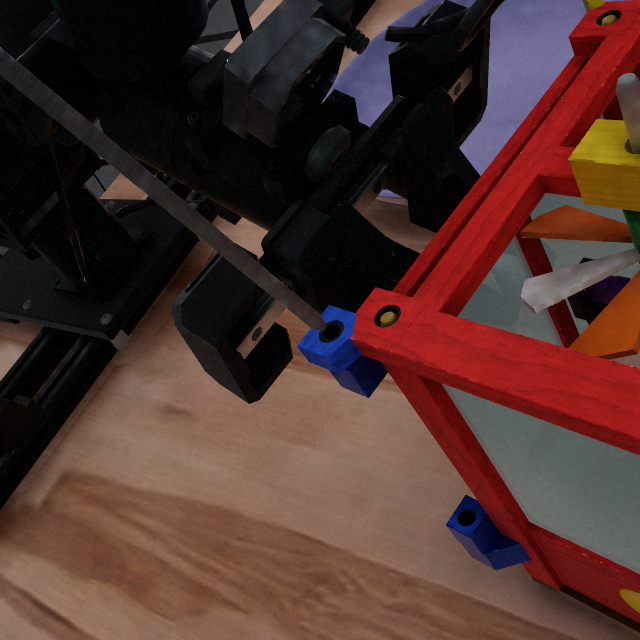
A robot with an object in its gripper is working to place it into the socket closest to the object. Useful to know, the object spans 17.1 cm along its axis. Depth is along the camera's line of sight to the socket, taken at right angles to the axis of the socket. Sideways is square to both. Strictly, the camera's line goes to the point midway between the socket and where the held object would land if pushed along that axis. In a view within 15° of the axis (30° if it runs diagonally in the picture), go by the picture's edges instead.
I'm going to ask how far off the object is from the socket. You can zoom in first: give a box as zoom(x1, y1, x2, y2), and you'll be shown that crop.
zoom(230, 240, 370, 380)
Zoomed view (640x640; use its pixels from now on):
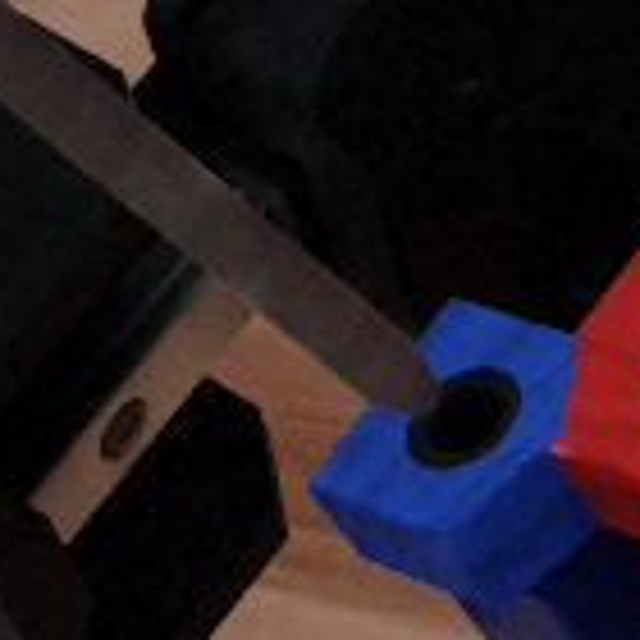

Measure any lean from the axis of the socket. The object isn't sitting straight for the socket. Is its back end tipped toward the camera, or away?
Away

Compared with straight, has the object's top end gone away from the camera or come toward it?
Away

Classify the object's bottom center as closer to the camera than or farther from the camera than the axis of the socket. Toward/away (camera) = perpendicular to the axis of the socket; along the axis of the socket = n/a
closer

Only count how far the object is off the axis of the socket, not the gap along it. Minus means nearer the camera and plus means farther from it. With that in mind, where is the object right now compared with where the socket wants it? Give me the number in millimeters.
-2.9 mm

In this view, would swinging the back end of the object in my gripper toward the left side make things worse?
Yes
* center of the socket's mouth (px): [462, 418]
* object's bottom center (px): [430, 404]
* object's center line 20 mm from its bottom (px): [200, 213]
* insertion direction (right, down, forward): [0.46, 0.62, 0.63]
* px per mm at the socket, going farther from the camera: 10.5
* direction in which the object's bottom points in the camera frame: [0.66, 0.55, 0.51]
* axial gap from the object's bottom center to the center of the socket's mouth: 4.8 mm
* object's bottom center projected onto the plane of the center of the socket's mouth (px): [466, 453]
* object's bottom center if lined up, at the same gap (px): [426, 369]
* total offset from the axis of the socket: 3.1 mm
